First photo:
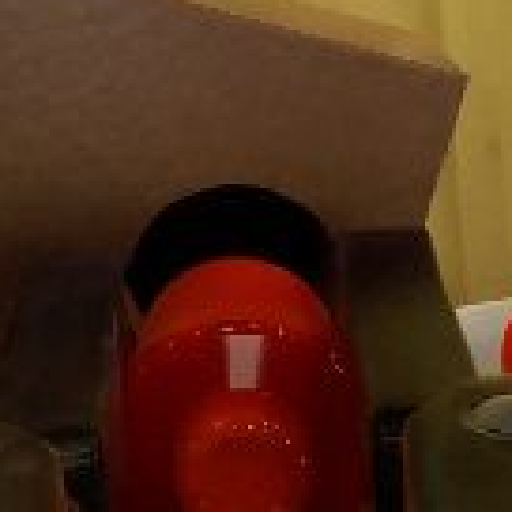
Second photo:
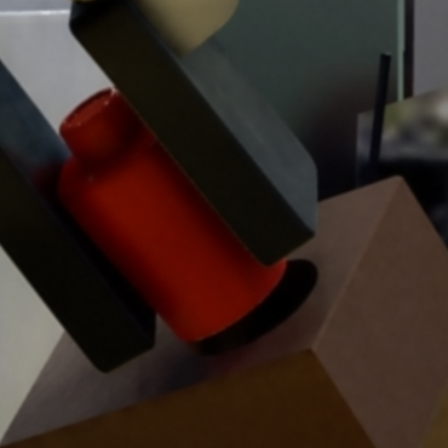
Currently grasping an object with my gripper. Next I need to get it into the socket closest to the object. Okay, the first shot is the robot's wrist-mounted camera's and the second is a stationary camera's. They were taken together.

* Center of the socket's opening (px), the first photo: (236, 292)
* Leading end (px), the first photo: (238, 350)
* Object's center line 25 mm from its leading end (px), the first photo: (242, 461)
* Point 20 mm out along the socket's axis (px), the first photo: (264, 381)
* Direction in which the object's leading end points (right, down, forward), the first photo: [-0.07, -0.32, 0.95]
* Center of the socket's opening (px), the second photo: (251, 306)
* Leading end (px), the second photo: (232, 299)
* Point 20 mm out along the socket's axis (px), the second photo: (164, 171)
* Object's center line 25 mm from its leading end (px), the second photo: (106, 131)
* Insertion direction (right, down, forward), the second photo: [0.53, 0.79, 0.32]
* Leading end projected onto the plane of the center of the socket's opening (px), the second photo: (247, 322)
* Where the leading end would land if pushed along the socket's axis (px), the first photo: (234, 335)
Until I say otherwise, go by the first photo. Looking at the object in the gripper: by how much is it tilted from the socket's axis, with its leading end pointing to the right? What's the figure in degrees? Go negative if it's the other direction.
4
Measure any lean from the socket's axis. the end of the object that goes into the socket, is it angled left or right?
right
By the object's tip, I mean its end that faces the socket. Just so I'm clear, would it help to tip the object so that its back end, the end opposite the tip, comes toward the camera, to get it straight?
No
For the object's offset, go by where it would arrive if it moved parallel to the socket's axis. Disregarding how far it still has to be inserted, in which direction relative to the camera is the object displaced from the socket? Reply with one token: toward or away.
away
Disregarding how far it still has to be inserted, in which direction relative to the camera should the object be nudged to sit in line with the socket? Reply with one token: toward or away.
toward
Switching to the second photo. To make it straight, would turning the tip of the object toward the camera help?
No
